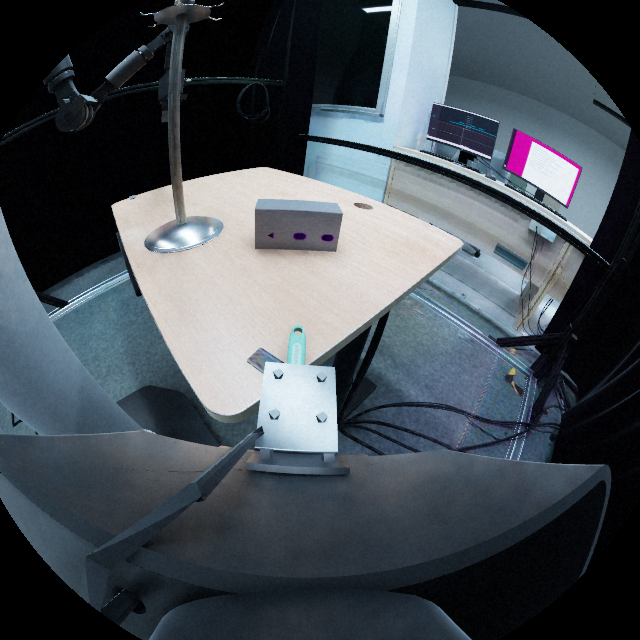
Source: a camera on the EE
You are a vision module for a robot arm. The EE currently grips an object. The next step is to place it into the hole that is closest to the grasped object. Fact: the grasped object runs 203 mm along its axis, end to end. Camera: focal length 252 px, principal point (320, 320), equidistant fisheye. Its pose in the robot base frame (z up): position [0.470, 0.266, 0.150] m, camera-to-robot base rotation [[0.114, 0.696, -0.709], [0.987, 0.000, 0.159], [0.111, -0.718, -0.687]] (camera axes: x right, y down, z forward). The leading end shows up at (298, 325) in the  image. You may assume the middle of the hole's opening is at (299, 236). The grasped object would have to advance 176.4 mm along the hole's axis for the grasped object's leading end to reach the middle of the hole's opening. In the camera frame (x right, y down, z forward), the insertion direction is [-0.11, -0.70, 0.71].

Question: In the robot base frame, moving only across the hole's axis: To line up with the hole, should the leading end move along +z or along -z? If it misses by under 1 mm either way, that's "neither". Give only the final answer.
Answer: +z
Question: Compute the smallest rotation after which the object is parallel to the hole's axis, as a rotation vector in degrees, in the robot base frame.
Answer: [0, -9, 6]
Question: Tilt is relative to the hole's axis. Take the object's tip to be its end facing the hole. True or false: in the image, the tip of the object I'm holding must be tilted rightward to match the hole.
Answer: False
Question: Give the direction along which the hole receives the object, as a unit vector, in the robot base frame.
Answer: [-1.00, 0.00, 0.00]
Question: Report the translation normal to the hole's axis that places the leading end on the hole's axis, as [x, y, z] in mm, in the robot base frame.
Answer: [0.0, 10.0, 2.2]
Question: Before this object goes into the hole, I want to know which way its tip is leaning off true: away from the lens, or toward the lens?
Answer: Toward the lens
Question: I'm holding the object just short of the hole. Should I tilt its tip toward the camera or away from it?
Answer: Away from the camera.
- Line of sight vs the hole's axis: 25 degrees
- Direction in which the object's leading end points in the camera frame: [0.01, -0.79, 0.61]
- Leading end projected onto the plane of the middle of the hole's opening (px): (292, 237)
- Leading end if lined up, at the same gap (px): (310, 323)
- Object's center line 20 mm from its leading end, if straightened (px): (299, 342)
